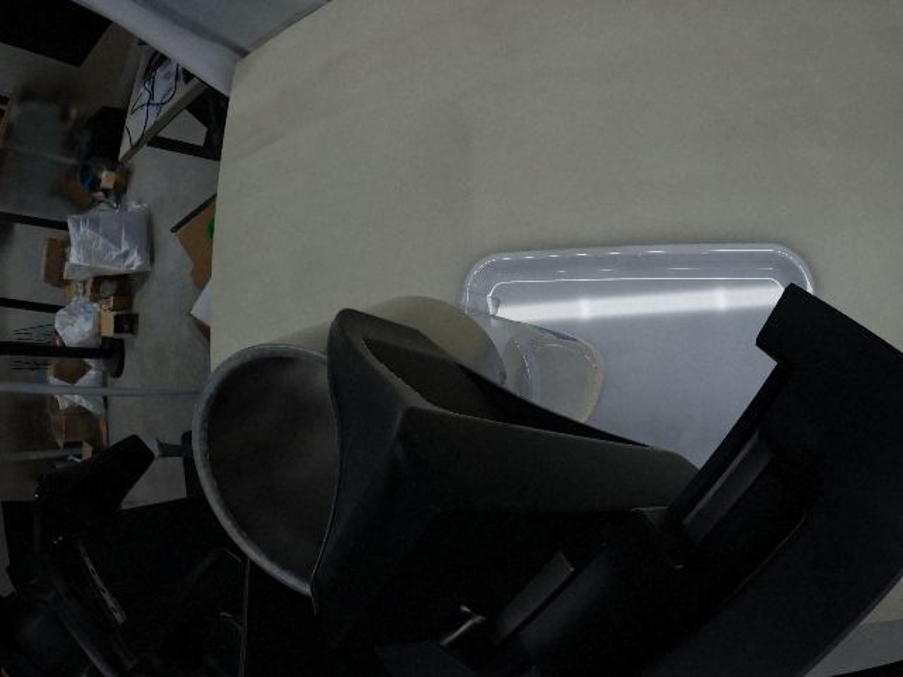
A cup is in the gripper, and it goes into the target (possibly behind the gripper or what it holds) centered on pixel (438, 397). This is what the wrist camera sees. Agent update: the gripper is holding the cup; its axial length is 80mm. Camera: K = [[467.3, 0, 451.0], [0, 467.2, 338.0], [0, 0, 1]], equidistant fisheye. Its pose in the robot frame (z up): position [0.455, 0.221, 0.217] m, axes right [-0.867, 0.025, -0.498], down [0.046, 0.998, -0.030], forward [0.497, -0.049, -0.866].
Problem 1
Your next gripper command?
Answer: Tilt the cup's rear end 16° toward the top of the picture and 12° further from the camera, pivoting on its leading end. Shift the cup 4.5 mm toward the bottom of the picture and 2.1 mm further from the camera. Then slide it straight in.
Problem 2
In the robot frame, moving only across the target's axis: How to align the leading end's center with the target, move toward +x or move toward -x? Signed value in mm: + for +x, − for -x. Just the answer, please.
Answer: 1.5
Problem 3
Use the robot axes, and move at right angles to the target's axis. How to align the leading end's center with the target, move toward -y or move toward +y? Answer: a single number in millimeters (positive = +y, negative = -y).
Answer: 4.7
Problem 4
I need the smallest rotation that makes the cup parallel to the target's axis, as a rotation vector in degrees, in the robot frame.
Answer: [14, 13, 0]
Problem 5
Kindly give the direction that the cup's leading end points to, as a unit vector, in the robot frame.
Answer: [0.23, -0.25, -0.94]
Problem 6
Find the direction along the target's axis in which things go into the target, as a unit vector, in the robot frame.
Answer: [0.00, 0.00, -1.00]
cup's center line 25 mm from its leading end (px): (390,411)
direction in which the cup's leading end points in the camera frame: [0.27, -0.21, 0.94]
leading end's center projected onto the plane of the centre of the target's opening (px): (441,385)
